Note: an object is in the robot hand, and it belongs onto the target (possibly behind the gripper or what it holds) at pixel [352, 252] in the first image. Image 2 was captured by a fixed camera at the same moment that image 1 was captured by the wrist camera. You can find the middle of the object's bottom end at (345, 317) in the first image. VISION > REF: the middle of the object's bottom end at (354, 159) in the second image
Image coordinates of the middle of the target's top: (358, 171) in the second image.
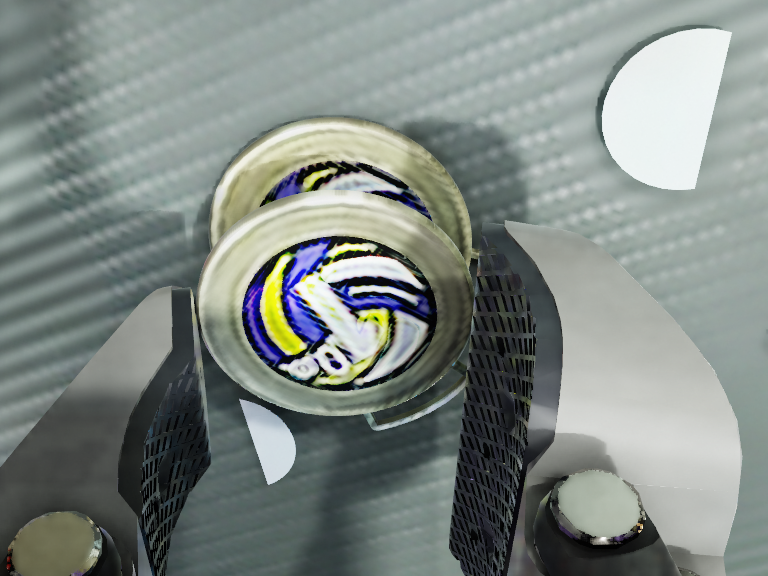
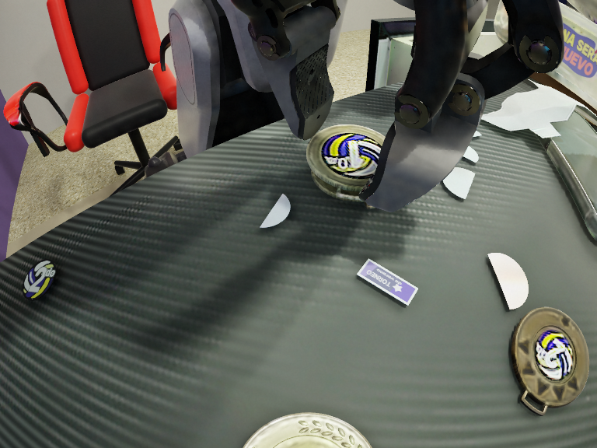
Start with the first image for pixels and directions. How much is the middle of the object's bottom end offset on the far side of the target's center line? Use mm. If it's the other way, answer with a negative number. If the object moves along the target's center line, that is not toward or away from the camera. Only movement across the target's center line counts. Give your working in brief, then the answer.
The first image: leading end at (345, 317), target at (352, 252)
The second image: leading end at (354, 159), target at (358, 171)
Let g be the gap along the axis, d the offset away from the first image's camera, and s the offset to the right in the first image
s ≈ 0.9 mm
In the first image it looks 9.4 mm out along the axis: 0.51 g + 0.86 d - 0.01 s = 9.4
In the second image it looks 4.4 mm out along the axis: 0.78 g - 0.53 d - 0.34 s = 4.4
Solving: g = 9.6 mm, d = 5.2 mm
Answer: 5.2
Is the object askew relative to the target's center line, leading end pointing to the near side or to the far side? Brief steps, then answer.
Leading end at (345, 317)
10 mm back along its center line: (345, 363)
If it were straight, that would be at (338, 358)
The difference has a component of 3.3 px to the far side
At about 5.93 px/mm, that's 3.3 / 5.93 = 0.6 mm
Its rear end leans asin(0.6 / 10) = 3° that way, so its leading end points to the near side
Answer: near side
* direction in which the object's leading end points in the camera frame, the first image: [-0.03, -0.59, 0.81]
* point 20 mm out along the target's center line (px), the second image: (362, 133)
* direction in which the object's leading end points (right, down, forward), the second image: [0.00, 0.56, 0.83]
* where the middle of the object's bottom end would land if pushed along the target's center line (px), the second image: (352, 177)
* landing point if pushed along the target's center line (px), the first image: (352, 282)
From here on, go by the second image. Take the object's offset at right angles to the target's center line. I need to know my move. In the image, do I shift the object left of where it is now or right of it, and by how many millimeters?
Right of it, 2.2 mm
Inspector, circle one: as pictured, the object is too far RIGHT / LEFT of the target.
Left
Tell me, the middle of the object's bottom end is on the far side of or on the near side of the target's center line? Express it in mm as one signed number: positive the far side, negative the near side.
-4.9
